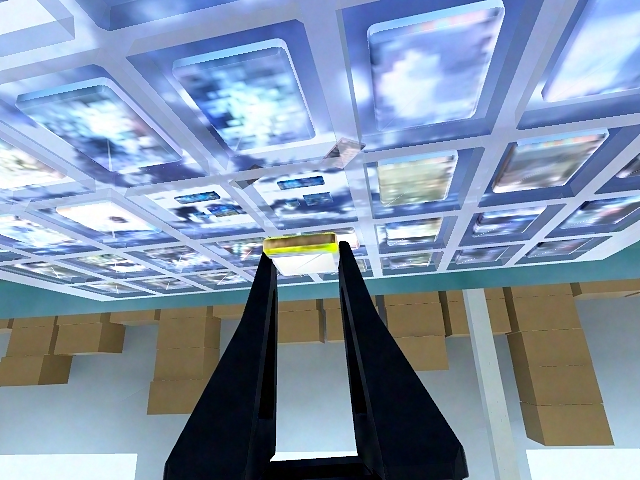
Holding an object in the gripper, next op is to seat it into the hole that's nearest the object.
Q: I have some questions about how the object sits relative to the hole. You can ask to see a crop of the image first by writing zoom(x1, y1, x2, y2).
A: zoom(180, 90, 420, 330)
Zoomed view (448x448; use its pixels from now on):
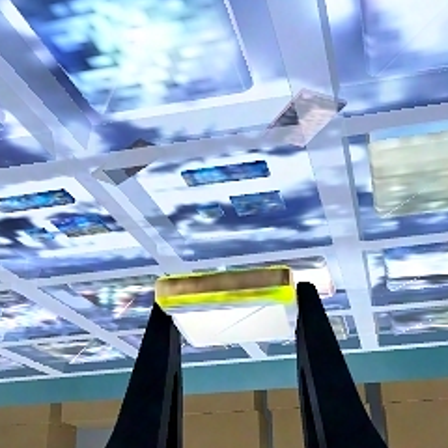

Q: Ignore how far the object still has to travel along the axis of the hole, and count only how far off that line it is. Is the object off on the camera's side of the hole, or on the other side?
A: the other side

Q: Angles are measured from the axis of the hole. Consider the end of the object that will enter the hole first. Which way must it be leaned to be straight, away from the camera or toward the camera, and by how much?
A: Toward the camera, 1.7°

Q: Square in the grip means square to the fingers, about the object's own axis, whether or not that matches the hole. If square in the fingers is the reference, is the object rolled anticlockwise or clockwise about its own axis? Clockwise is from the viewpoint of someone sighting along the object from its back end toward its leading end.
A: Anticlockwise

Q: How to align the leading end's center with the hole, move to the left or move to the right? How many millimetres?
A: Right, 0.1 mm

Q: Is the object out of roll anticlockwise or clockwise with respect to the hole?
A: Clockwise

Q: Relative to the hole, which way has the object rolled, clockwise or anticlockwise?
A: Clockwise

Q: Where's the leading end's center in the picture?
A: [235, 298]

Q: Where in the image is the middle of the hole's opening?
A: [233, 212]

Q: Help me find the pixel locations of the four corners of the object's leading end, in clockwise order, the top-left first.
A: [153, 275], [291, 263], [302, 316], [190, 326]

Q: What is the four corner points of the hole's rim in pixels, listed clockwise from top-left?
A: [102, 170], [305, 141], [333, 245], [183, 262]

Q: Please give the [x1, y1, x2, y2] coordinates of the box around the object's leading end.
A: [153, 263, 302, 326]

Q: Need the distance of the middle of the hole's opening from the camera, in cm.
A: 13.8 cm

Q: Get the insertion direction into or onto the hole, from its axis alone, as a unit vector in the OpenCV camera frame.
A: [-0.04, -0.94, 0.34]

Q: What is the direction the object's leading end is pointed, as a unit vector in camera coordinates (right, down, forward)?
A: [-0.05, -0.93, 0.37]

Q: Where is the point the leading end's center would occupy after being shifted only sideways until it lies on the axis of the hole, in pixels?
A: [235, 284]

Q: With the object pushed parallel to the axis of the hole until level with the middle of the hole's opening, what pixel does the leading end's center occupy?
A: [233, 229]
